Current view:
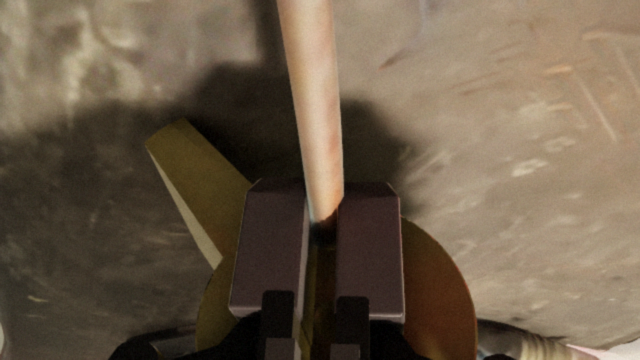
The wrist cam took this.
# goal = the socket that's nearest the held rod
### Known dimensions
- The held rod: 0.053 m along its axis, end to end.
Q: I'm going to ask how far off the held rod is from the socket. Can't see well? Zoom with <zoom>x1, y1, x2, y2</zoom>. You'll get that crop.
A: <zoom>180, 20, 520, 360</zoom>
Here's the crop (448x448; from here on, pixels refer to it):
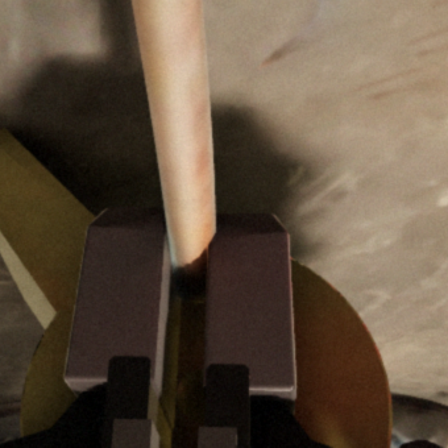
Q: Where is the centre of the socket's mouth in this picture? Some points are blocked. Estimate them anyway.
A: [203, 395]
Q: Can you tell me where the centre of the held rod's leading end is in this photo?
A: [196, 292]
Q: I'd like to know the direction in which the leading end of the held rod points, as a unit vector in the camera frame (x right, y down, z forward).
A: [0.06, 0.55, 0.83]
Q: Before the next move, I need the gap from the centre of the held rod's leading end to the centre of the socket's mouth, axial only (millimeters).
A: 14
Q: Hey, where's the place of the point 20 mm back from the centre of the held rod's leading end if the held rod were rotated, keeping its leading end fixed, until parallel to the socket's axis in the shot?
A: [186, 199]
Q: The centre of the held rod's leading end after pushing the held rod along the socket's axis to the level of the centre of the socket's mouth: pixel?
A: [201, 339]
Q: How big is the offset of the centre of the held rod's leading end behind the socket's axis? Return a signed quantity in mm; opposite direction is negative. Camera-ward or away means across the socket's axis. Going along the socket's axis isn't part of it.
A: 8
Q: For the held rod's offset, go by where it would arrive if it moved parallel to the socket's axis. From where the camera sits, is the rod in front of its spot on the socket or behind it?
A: behind
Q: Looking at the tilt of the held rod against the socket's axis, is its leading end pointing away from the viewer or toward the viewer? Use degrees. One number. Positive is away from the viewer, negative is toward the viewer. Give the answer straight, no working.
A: -0.9
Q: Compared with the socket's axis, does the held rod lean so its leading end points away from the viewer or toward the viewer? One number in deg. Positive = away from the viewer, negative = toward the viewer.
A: -0.9
